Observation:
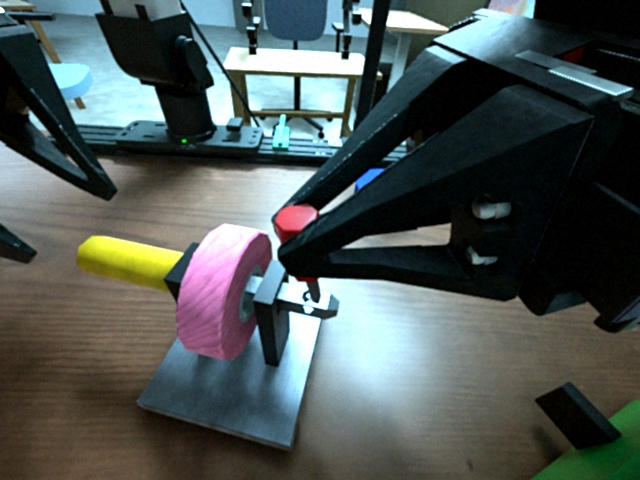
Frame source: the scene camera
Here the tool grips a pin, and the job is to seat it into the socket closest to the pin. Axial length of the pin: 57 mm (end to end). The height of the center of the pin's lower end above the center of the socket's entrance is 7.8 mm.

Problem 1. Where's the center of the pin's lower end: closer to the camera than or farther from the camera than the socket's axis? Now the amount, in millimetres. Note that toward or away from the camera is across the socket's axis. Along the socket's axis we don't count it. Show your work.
Leading end at [317, 302], socket at [310, 296]
Gap along the axis ≈ 7.8 mm
Pushed straight in, it lands at [316, 310]
Its miss has a component of 13.2 px closer to the camera
Scale that way ≈ 1.66 px/mm
Offset = 13.2 / 1.66 = 8.0 mm
Answer: Closer, 8.0 mm
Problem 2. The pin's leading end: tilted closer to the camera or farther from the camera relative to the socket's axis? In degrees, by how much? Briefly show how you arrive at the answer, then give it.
Leading end at [317, 302]
50 mm back along its center line: [299, 230]
If it were straight, that would be at [325, 227]
The difference has a component of 3.3 px closer to the camera
At about 1.86 px/mm, that's 3.3 / 1.86 = 1.8 mm
Its upper end leans asin(1.8 / 50) = 2° that way, so its leading end points farther from the camera
Answer: Farther, 2 degrees
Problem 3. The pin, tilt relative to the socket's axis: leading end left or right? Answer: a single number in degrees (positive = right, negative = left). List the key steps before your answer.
Leading end at [317, 302]
50 mm back along its center line: [299, 230]
If it were straight, that would be at [325, 227]
The difference has a component of 25.2 px left
At about 2.75 px/mm, that's 25.2 / 2.75 = 9.2 mm
Its upper end leans asin(9.2 / 50) = 11° that way, so its leading end points right
Answer: 11
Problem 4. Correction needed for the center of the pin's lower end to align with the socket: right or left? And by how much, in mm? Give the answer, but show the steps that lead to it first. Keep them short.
Leading end at [317, 302], socket at [310, 296]
Gap along the axis ≈ 7.8 mm
Pushed straight in, it lands at [316, 310]
Its miss has a component of 7.3 px right
Scale that way ≈ 1.9 px/mm
Offset = 7.3 / 1.9 = 3.8 mm
Answer: Left, 3.8 mm
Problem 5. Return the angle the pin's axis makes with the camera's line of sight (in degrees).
32 degrees
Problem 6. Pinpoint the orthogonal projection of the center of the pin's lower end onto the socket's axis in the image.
[310, 288]
